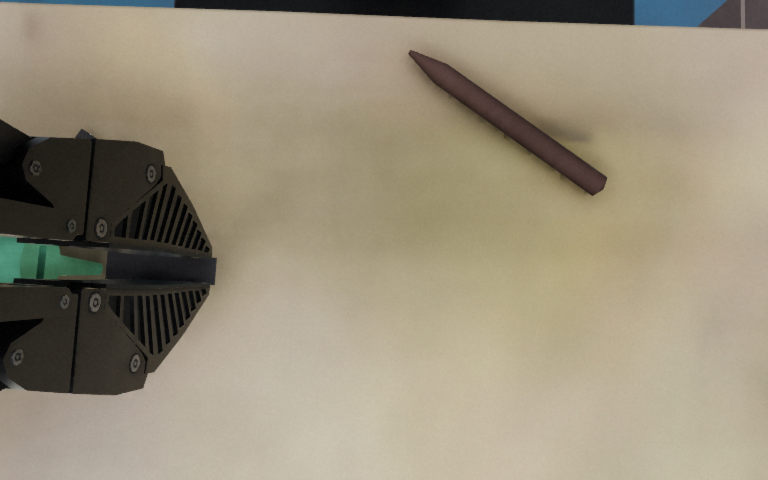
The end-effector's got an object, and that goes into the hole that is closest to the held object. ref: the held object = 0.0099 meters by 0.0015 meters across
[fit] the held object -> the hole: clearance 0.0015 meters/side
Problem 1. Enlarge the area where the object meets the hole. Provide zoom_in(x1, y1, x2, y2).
zoom_in(0, 150, 210, 360)
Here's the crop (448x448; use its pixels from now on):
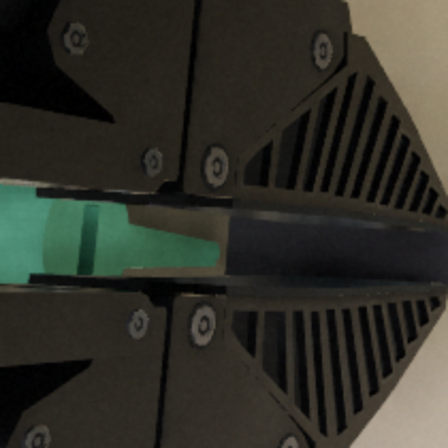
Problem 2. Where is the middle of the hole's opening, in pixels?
[88, 242]
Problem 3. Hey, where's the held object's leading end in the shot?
[228, 245]
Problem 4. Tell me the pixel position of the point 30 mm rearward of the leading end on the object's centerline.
[412, 256]
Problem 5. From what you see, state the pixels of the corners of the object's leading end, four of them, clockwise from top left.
[229, 215], [232, 216], [227, 274], [224, 275]
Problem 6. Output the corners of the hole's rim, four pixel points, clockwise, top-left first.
[84, 202], [100, 205], [92, 280], [76, 280]
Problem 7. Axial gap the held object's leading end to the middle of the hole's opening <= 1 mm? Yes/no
No
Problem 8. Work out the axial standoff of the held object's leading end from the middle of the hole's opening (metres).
0.0237 m
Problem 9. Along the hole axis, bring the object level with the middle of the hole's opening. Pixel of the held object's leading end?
[87, 238]
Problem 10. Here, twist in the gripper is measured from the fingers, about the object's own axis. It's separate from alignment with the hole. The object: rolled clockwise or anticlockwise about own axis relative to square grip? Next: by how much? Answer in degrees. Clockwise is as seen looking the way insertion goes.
Anticlockwise, 0.9°
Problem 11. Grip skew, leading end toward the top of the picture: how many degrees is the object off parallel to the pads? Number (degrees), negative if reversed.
0.0
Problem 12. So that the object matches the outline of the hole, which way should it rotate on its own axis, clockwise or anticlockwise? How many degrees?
Clockwise, 2.5°
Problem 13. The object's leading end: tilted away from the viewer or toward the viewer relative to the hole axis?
Toward
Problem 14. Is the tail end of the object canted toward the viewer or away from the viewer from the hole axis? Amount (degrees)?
Away, 6.0°
